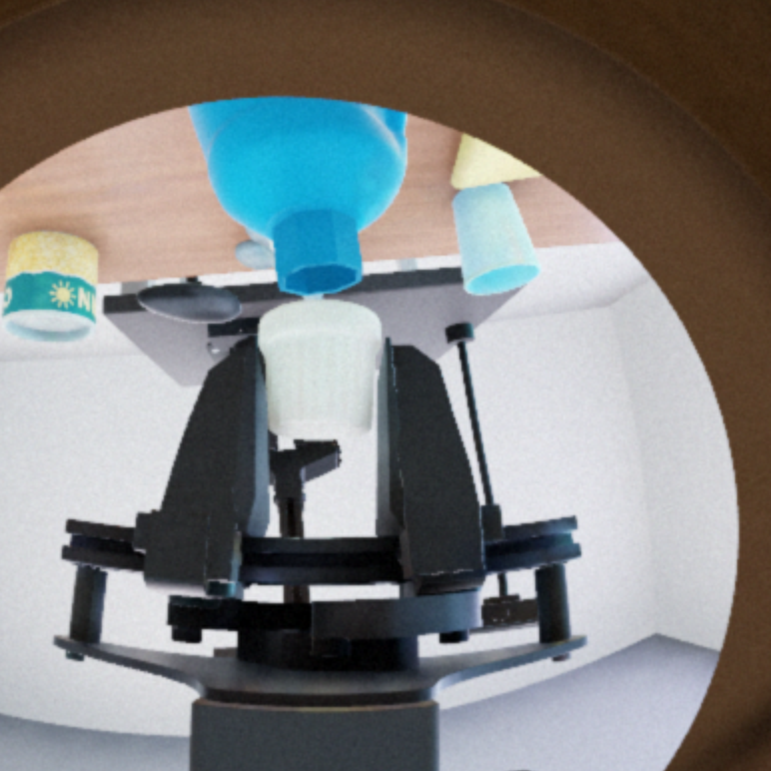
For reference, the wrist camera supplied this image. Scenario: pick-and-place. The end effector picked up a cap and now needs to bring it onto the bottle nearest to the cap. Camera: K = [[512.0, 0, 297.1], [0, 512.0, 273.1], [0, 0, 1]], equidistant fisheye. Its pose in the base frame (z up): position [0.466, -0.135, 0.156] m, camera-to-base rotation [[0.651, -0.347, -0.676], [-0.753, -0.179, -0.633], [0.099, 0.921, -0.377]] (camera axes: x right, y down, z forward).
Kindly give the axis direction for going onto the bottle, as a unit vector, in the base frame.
[0.00, 0.00, -1.00]
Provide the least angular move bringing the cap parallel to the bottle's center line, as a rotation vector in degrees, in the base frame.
[8, 0, 0]
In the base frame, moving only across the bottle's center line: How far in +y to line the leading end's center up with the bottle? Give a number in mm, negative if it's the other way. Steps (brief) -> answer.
Move right ≈ 1.3 mm, along [0.71, -0.70, 0.00]
Move away from the camera ≈ 2.8 mm, along [-0.70, -0.71, 0.00]
y: 1.3 × -0.7 + 2.8 × -0.71 = -2.9 mm
Answer: -2.9
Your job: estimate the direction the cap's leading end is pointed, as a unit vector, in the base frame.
[0.00, -0.14, -0.99]
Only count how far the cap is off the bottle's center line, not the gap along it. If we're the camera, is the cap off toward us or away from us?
toward us
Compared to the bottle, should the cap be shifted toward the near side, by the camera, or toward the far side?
Toward the far side, 2.8 mm.
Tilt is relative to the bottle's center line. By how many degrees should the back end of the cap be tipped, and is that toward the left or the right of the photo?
6°, toward the right.
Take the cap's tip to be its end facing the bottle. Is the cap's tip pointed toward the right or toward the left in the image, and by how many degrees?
Toward the right, 6°
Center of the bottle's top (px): [320, 279]
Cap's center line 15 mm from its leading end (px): [320, 390]
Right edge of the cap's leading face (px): [380, 321]
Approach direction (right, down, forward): [-0.10, -0.92, 0.38]
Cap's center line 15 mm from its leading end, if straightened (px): [327, 391]
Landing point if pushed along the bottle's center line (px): [314, 276]
